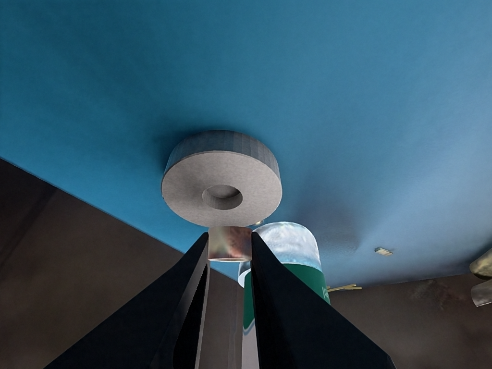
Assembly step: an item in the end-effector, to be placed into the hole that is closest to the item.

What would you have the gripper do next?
Tilt the item's rear end 22.4° nearer to the camera, pivoting on its leading end. Shift the item 5.1 mm to the left. Then guide it straight in.
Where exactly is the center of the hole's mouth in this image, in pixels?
[222, 198]
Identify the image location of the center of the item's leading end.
[230, 229]
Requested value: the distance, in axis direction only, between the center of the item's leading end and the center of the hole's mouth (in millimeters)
19.8
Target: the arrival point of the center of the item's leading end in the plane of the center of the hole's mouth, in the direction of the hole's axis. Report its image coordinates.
[231, 199]
